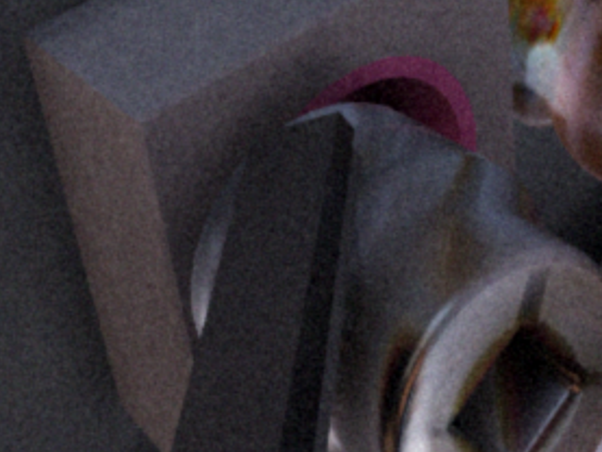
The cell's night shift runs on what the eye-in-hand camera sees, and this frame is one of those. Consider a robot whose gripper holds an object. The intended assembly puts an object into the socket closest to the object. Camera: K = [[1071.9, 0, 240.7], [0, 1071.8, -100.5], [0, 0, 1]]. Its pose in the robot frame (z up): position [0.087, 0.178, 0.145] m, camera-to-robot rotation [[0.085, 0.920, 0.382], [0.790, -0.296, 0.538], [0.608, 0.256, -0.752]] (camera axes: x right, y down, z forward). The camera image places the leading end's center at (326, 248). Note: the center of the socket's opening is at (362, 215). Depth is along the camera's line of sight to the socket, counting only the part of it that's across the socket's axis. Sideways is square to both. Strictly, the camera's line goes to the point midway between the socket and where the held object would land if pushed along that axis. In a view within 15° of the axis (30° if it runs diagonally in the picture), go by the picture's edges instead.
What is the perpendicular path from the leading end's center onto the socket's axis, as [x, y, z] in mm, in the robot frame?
[4.3, 11.8, 0.0]
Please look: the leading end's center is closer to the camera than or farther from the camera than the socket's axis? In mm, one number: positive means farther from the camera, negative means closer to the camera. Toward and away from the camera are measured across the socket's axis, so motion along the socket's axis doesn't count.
-10.6
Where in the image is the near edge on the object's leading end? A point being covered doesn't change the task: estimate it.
(224, 176)
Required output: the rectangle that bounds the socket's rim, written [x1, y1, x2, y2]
[245, 77, 462, 352]
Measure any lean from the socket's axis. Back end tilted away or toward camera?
toward
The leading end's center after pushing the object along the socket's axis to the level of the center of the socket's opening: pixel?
(300, 229)
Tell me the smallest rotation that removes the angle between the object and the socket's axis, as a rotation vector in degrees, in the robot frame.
[-7, 8, 0]
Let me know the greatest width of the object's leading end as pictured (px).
316 px
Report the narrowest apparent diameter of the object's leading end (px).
231 px
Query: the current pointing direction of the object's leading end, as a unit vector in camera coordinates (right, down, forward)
[-0.48, -0.16, 0.86]
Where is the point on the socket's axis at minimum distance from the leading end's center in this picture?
(388, 233)
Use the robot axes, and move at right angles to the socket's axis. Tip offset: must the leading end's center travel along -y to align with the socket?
No
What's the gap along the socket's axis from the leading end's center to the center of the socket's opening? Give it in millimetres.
5.5 mm
